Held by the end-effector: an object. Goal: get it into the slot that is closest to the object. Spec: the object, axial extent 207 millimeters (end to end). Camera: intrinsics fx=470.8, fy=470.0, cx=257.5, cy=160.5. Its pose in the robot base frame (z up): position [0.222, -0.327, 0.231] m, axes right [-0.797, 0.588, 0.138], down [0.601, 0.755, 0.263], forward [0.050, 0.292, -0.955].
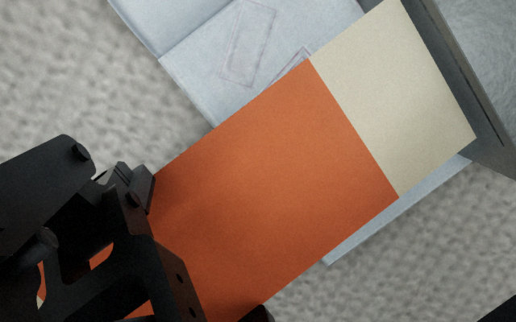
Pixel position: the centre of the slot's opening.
(464, 76)
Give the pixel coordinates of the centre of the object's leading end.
(438, 68)
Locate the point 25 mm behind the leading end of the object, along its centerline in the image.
(386, 108)
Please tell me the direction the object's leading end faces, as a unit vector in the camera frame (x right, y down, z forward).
[0.79, -0.61, 0.02]
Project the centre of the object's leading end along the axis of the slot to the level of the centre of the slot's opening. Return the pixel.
(448, 61)
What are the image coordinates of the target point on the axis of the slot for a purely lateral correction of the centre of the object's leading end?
(453, 83)
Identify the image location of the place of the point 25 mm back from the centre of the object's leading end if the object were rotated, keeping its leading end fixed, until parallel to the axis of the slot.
(385, 108)
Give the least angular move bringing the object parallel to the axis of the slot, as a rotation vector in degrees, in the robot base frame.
[0, 4, 1]
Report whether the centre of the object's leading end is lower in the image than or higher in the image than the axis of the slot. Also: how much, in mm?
Higher, 8.0 mm
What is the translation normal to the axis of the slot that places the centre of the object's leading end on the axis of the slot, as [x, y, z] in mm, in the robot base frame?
[0.0, 6.4, 5.7]
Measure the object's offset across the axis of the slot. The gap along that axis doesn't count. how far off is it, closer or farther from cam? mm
farther, 2.8 mm
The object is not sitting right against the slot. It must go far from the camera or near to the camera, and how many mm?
Near to the camera, by 2.8 mm.
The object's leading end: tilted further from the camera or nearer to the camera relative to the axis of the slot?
Further
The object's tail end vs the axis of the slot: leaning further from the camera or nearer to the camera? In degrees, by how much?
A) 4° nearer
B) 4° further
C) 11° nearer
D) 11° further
A
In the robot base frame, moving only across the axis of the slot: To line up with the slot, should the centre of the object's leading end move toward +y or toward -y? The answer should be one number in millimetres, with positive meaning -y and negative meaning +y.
-6.4
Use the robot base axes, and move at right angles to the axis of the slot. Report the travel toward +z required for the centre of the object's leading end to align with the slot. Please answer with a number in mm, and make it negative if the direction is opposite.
5.7
